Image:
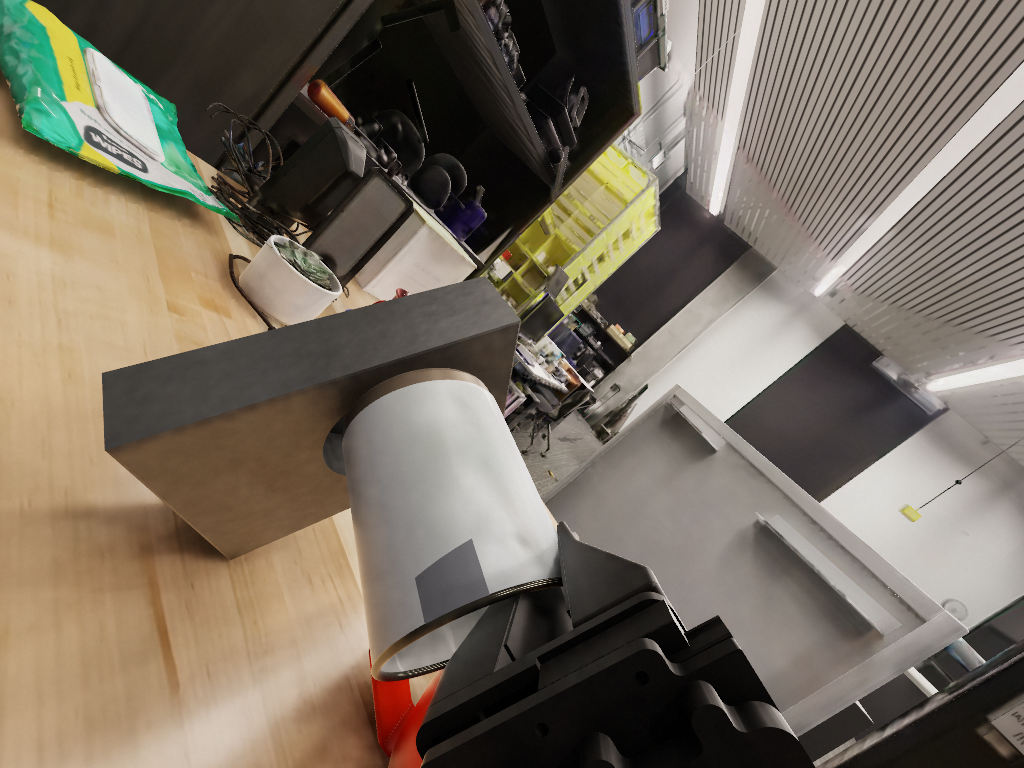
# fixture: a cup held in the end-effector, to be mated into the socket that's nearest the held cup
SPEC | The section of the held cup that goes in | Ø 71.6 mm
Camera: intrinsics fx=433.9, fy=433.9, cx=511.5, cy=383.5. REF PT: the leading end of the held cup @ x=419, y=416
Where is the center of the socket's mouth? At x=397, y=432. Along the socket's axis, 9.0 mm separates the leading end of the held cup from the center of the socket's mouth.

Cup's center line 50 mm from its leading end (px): x=448, y=511
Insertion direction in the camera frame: [-0.51, -0.70, 0.51]
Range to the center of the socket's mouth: 22.9 cm
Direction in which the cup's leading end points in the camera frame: [-0.36, -0.72, 0.60]
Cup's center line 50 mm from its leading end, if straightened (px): x=468, y=505
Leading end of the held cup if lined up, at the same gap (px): x=404, y=446

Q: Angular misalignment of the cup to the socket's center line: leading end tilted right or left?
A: Right

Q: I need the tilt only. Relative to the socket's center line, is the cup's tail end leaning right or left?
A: Left

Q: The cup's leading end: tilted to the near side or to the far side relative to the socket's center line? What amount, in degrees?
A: Far side, 4°

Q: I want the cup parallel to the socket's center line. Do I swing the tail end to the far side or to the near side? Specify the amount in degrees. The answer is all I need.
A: Far side, 4°

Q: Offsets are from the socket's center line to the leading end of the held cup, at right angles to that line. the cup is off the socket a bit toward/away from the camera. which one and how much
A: toward, 17 mm

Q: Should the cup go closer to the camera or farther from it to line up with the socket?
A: Farther
